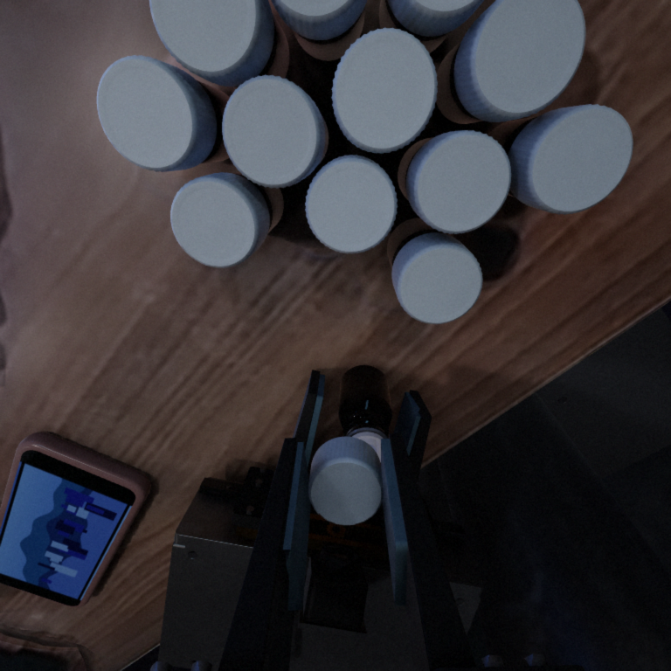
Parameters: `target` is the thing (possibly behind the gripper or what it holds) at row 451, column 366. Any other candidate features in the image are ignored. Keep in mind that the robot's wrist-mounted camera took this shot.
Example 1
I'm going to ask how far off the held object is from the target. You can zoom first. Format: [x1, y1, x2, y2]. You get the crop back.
[270, 400, 410, 540]
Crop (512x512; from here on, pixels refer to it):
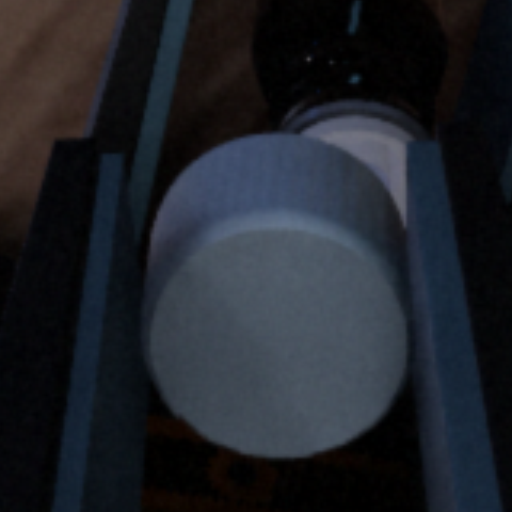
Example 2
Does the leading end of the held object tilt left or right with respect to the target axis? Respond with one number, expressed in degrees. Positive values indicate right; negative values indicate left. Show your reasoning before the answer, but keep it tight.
Leading end at [279, 249]
10 mm back along its center line: [278, 306]
If it were straight, that would be at [277, 327]
The difference has a component of 1.9 px right
At about 10.05 px/mm, that's 1.9 / 10.05 = 0.2 mm
Its tail end leans asin(0.2 / 10) = 1° that way, so its leading end points left
So: -1
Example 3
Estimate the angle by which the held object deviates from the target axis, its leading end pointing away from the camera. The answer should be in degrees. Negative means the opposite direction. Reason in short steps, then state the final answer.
Leading end at [279, 249]
10 mm back along its center line: [278, 306]
If it were straight, that would be at [277, 327]
The difference has a component of 18.4 px closer to the camera
At about 7.05 px/mm, that's 18.4 / 7.05 = 2.6 mm
Its tail end leans asin(2.6 / 10) = 15° that way, so its leading end points farther from the camera
So: 15
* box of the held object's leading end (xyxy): [151, 131, 407, 363]
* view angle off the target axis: 45°
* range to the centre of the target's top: 15.9 cm
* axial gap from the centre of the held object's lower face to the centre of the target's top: 9.1 mm
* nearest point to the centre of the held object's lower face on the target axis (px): [357, 251]
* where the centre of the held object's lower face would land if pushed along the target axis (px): [280, 186]
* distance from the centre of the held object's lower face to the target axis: 8.4 mm
